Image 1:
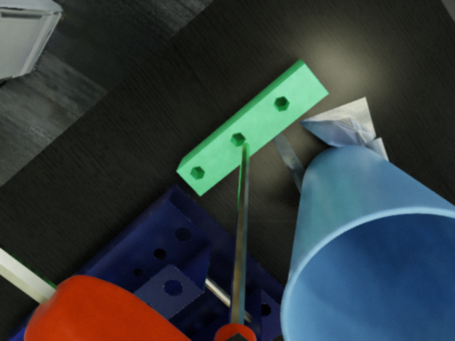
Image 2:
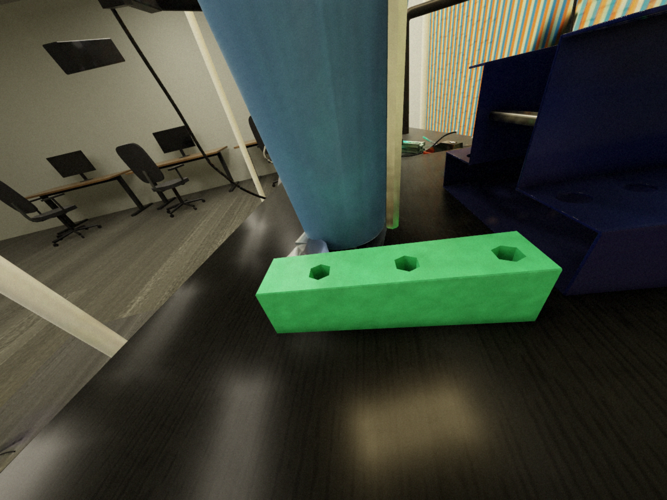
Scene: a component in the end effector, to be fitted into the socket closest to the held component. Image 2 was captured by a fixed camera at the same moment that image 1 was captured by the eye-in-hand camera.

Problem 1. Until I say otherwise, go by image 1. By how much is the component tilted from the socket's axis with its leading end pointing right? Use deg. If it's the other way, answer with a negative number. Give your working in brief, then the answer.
Leading end at (245, 145)
50 mm back along its center line: (239, 186)
If it were straight, that would be at (243, 178)
The difference has a component of 2.3 px left
At about 2.23 px/mm, that's 2.3 / 2.23 = 1.0 mm
Its back end leans asin(1.0 / 50) = 1° that way, so its leading end points right
Answer: 1
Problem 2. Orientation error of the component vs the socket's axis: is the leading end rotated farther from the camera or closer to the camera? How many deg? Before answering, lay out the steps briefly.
Leading end at (245, 145)
50 mm back along its center line: (239, 186)
If it were straight, that would be at (243, 178)
The difference has a component of 8.5 px farther from the camera
At about 2.06 px/mm, that's 8.5 / 2.06 = 4.1 mm
Its back end leans asin(4.1 / 50) = 5° that way, so its leading end points closer to the camera
Answer: closer, 5°
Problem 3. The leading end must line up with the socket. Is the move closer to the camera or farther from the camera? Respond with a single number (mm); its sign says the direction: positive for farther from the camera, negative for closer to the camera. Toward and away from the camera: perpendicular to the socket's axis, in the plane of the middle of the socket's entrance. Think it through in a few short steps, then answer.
Image 1: leading end at (245, 145), socket at (238, 139)
Image 2: leading end at (391, 227), socket at (406, 263)
Let g be the gap along the axis, d the offset away from image 1's camera, and s the offset to the right in image 1
s ≈ 4.8 mm
In image 1 it looks 2.5 mm out along the axis: 0.29 g + 0.96 d - 0.03 s = 2.5
In image 2 it looks 12.1 mm out along the axis: 0.77 g + 0.51 d + 0.38 s = 12.1
Solving: g = 14.4 mm, d = -1.6 mm
Answer: 1.6
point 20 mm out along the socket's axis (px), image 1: (236, 150)
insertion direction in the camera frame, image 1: [0.06, -0.35, 0.93]
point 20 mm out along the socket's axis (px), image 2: (406, 213)
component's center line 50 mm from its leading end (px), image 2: (398, 16)
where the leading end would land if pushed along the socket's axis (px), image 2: (393, 260)
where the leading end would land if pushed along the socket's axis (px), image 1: (246, 138)
